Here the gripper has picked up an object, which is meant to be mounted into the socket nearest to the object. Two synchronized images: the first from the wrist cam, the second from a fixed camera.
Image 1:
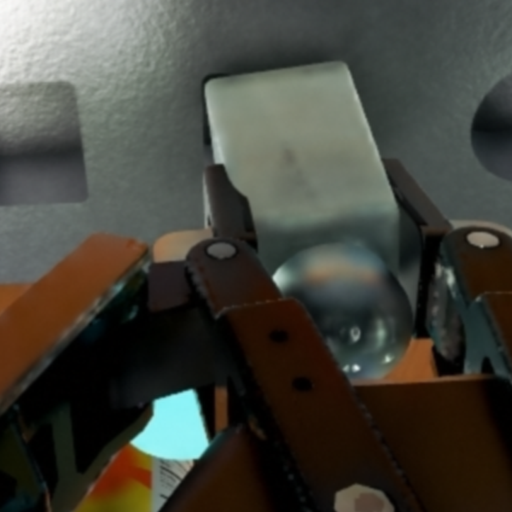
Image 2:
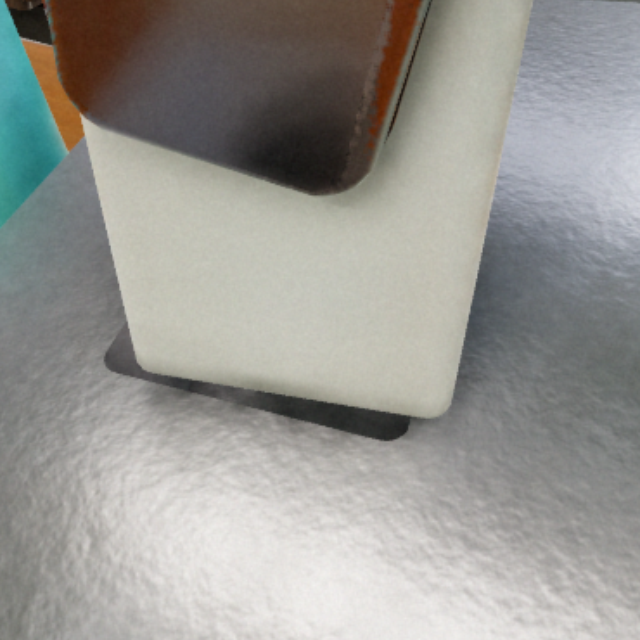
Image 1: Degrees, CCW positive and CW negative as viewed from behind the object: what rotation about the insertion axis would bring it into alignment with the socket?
-5°
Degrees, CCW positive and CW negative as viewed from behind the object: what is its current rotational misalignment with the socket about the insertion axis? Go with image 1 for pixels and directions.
5°
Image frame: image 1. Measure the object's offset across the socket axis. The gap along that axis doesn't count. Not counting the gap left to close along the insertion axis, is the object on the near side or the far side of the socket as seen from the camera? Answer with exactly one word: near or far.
near
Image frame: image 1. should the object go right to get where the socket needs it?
no
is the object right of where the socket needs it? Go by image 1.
yes
